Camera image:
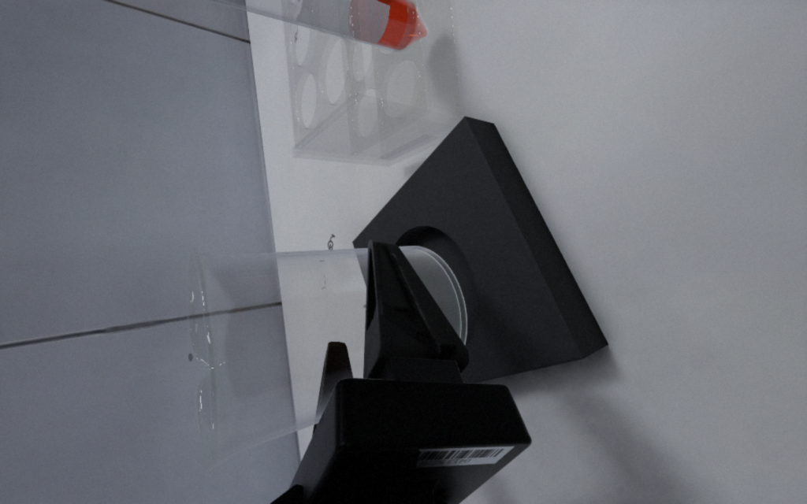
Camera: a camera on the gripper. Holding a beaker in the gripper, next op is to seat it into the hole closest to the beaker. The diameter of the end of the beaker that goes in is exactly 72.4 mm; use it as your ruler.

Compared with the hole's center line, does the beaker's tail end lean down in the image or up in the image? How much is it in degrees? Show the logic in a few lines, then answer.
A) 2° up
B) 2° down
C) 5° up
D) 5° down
Leading end at (421, 310)
50 mm back along its center line: (339, 326)
If it were straight, that would be at (340, 329)
The difference has a component of 3.1 px up in the image
At about 2.18 px/mm, that's 3.1 / 2.18 = 1.4 mm
Its tail end leans asin(1.4 / 50) = 2° that way, so its leading end points down in the image
Final answer: A
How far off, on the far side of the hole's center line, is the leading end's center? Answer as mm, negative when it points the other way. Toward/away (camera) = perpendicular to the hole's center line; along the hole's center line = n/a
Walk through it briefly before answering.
Leading end at (421, 310), hole at (424, 293)
Gap along the axis ≈ 8.2 mm
Pushed straight in, it lands at (432, 307)
Its miss has a component of 4.6 px towards the camera
Scale that way ≈ 1.12 px/mm
Offset = 4.6 / 1.12 = 4.1 mm
Final answer: -4.1
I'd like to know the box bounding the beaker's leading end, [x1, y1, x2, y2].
[387, 247, 469, 375]
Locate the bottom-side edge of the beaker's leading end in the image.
(434, 375)
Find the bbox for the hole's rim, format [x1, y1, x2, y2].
[386, 225, 477, 361]
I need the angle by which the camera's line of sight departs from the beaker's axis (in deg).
52°
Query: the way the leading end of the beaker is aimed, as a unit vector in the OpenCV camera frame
[0.80, -0.05, 0.59]
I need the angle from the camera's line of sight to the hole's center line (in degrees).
50°
